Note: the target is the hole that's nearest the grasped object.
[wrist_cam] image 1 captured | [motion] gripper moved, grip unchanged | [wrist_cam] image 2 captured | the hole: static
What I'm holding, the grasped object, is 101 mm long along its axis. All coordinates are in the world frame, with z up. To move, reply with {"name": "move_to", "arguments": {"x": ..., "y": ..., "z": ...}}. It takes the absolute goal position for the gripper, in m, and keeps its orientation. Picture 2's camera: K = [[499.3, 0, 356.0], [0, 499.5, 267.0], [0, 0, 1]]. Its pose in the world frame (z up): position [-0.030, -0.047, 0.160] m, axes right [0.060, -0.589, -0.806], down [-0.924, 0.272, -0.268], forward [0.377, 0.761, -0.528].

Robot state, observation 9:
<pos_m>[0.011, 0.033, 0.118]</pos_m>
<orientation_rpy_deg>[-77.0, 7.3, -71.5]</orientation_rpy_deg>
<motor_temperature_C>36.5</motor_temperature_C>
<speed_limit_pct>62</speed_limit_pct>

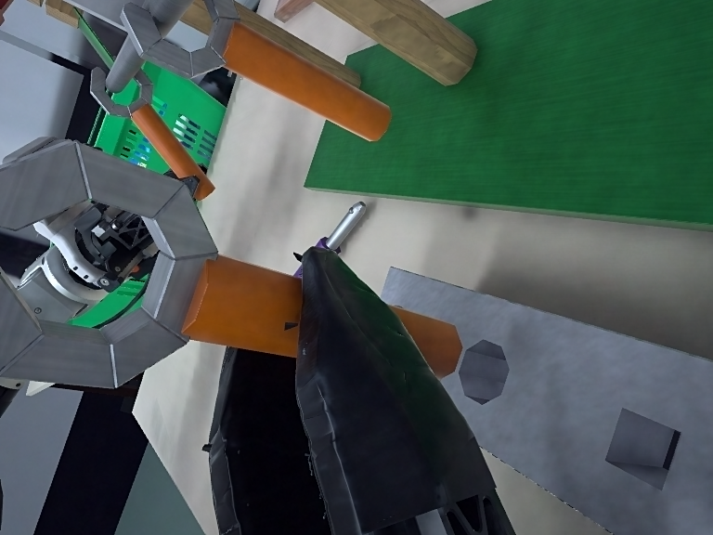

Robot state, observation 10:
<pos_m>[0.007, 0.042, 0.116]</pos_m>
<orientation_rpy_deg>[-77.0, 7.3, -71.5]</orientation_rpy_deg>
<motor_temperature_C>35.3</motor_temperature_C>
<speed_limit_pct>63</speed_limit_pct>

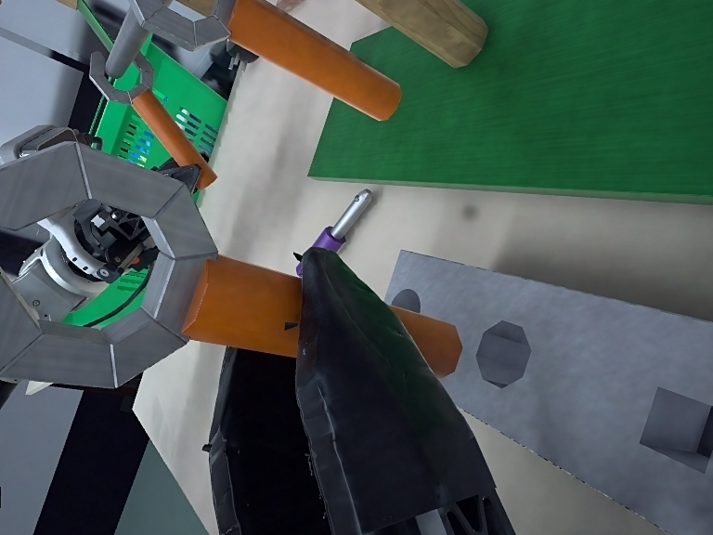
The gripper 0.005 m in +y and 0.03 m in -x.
{"name": "move_to", "arguments": {"x": -0.023, "y": 0.047, "z": 0.116}}

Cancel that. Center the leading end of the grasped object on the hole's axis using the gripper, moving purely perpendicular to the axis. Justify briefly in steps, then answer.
Now at [0.007, 0.042, 0.116]
Move by [0.003, -0.003, 0.000]
x: 0.007 + 0.003 = 0.010
y: 0.042 - 0.003 = 0.039
z: 0.116 + 0.000 = 0.116
Final answer: {"name": "move_to", "arguments": {"x": 0.010, "y": 0.039, "z": 0.116}}
